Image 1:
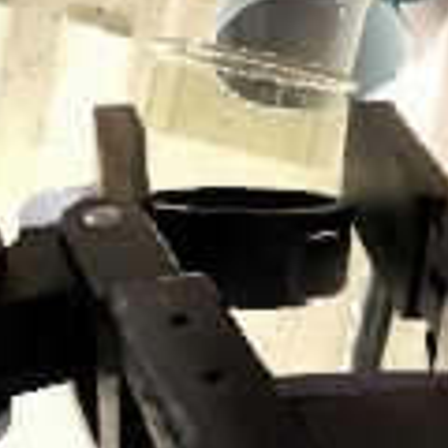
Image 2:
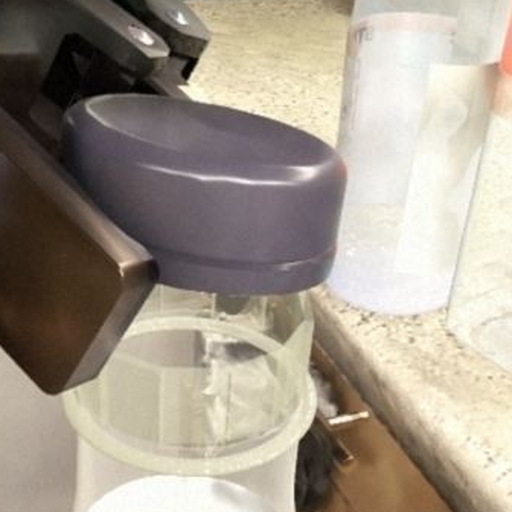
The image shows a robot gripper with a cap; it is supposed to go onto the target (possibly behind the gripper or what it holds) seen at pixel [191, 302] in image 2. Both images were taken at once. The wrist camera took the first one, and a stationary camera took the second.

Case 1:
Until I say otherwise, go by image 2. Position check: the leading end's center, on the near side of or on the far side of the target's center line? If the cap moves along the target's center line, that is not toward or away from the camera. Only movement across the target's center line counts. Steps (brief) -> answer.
Image 2: leading end at (191, 238), target at (191, 302)
Image 1: leading end at (239, 197), target at (231, 149)
Let g be the gap along the axis, d the offset away from image 2's camera, and s the offset to the right in image 2
s ≈ -0.5 mm
In image 2 it looks 8.9 mm out along the axis: 0.84 g + 0.54 d = 8.9
In image 1 it looks 3.3 mm across the axis (right is positive): 0.92 d + 0.4 s = 3.3
Solving: g = 8.1 mm, d = 3.8 mm
Final answer: far side
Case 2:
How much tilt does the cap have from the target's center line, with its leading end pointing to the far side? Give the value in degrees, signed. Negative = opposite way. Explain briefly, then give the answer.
Leading end at (191, 238)
10 mm back along its center line: (203, 170)
If it were straight, that would be at (193, 173)
The difference has a component of 5.6 px to the far side
At about 3.17 px/mm, that's 5.6 / 3.17 = 1.8 mm
Its tail end leans asin(1.8 / 10) = 10° that way, so its leading end points to the near side
Final answer: -10
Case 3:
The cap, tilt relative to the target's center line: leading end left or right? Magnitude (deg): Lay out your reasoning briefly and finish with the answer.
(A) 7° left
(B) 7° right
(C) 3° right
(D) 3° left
Leading end at (191, 238)
10 mm back along its center line: (203, 170)
If it were straight, that would be at (193, 173)
The difference has a component of 9.5 px right
At about 7.36 px/mm, that's 9.5 / 7.36 = 1.3 mm
Its tail end leans asin(1.3 / 10) = 7° that way, so its leading end points left
Final answer: A
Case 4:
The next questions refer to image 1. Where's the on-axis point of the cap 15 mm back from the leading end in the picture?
(238, 282)
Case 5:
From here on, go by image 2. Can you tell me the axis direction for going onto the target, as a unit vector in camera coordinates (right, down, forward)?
[-0.07, 0.83, 0.56]
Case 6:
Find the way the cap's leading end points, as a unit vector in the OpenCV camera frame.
[-0.19, 0.90, 0.39]
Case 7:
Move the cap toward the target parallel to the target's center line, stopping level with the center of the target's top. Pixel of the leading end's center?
(189, 287)
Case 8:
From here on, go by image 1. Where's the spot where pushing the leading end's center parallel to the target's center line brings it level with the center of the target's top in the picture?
(250, 153)
